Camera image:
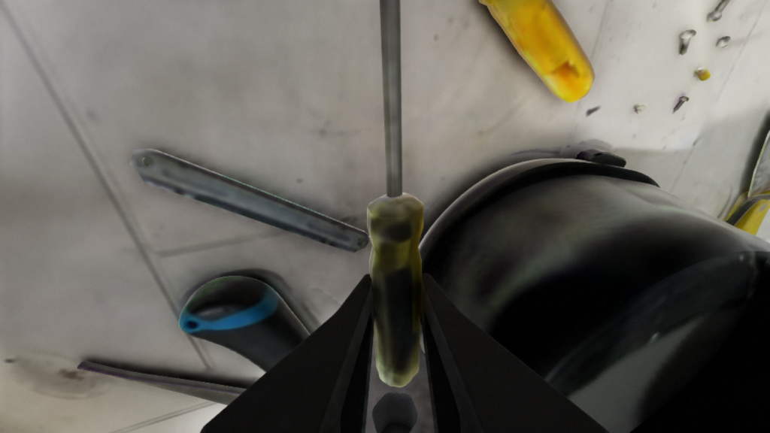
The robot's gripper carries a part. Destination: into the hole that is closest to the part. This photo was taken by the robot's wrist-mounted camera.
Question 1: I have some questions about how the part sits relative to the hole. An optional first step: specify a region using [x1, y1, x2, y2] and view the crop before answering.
[270, 183, 520, 433]
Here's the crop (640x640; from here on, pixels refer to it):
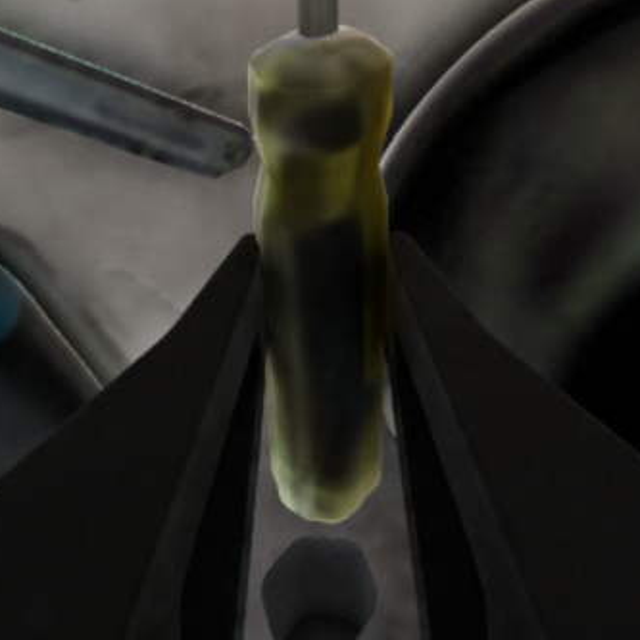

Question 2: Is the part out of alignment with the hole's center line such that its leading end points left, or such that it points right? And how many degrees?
1 degree left

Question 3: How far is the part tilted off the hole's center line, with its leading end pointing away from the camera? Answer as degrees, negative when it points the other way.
-4

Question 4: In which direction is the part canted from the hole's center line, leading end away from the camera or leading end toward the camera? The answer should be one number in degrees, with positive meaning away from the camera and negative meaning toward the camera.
-4

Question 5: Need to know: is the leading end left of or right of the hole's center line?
right

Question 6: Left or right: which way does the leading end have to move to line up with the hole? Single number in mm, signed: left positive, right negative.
2

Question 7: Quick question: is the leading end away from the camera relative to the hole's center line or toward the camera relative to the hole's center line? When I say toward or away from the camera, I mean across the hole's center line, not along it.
away

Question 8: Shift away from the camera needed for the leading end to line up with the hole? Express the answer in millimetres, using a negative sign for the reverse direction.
-1

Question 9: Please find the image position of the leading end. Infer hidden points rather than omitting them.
(326, 491)

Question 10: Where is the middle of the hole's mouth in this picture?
(319, 591)

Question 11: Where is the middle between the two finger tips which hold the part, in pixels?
(325, 261)

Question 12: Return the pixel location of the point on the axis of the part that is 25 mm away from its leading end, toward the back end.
(323, 392)

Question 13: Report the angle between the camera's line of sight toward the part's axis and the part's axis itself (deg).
36

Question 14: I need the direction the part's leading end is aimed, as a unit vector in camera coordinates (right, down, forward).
[0.04, 0.90, 0.43]

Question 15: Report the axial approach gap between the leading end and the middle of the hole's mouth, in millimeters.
32

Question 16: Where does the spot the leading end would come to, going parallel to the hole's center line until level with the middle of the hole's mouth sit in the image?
(329, 583)
